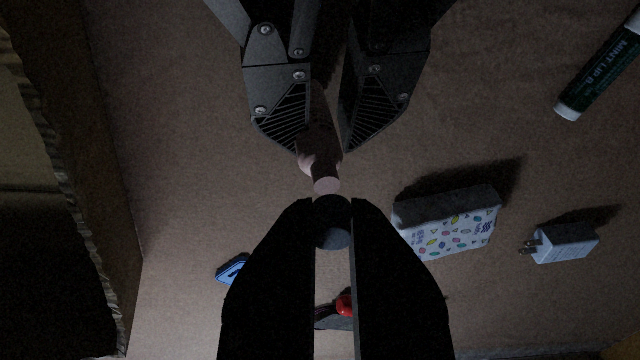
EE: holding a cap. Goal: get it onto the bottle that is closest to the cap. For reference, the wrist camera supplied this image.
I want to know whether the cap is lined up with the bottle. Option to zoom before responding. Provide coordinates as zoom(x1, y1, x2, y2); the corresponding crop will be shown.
zoom(260, 120, 410, 270)
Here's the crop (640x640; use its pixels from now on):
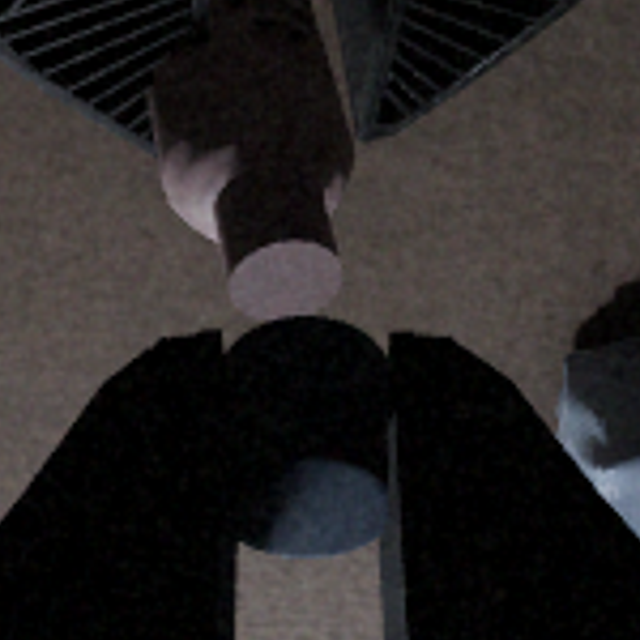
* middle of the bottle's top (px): (286, 282)
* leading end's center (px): (304, 369)
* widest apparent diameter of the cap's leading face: 173 px
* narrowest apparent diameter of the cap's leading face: 113 px
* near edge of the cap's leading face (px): (290, 311)
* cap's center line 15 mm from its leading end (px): (306, 510)
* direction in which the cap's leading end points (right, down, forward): [0.01, -0.71, 0.71]
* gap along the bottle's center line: 18.2 mm
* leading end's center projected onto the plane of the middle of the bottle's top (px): (269, 226)
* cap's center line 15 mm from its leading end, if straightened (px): (337, 508)
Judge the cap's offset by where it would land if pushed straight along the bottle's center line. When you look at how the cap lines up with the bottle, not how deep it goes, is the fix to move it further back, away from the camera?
Yes
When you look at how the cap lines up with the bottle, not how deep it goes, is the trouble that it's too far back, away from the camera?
No
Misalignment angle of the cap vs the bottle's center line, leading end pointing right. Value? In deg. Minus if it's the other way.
9.4
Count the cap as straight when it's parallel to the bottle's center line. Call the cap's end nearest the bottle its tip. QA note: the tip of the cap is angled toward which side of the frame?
Right
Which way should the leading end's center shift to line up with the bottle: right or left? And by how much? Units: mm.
right, 0.3 mm
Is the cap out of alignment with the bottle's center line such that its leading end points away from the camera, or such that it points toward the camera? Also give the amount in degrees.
away, 2.2°
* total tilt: 9.7°
